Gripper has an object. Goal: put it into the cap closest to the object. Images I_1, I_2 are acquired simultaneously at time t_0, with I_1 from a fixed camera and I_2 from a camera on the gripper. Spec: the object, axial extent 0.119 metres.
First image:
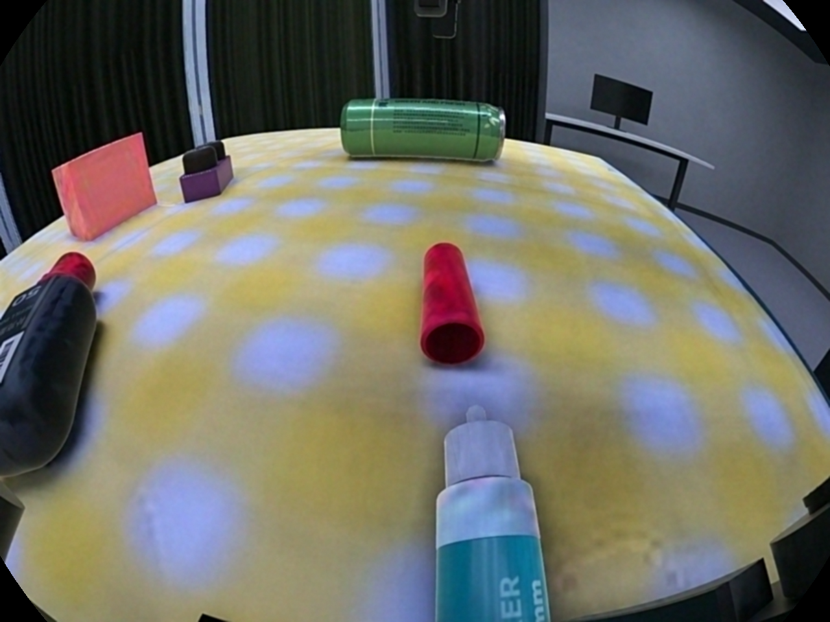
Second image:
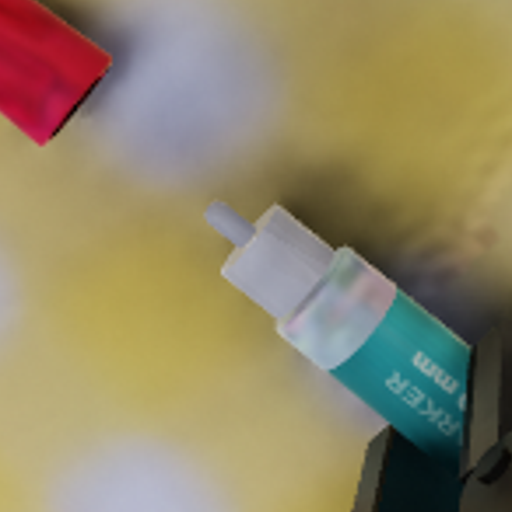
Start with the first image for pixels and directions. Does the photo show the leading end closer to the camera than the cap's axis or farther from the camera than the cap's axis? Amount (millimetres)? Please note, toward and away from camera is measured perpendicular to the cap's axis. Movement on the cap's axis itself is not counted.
closer, 4 mm
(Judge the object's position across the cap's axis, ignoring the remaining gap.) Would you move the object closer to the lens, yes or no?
No
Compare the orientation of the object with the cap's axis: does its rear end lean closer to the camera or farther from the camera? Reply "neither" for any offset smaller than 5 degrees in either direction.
neither
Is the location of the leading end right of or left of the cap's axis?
right
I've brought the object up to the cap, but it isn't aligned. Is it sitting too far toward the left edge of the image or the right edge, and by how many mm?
The right edge, 3 mm
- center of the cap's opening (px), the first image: (452, 343)
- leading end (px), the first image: (475, 406)
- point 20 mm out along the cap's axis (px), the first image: (459, 409)
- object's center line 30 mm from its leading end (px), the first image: (490, 563)
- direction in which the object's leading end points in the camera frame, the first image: [0.02, -0.61, 0.79]
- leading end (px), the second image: (207, 205)
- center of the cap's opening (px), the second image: (78, 103)
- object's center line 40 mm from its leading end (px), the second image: (427, 382)
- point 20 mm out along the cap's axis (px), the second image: (189, 191)
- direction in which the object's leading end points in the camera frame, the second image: [-0.78, -0.62, -0.08]
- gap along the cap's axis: 23 mm
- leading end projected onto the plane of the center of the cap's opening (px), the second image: (76, 103)
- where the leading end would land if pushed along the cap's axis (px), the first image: (463, 329)
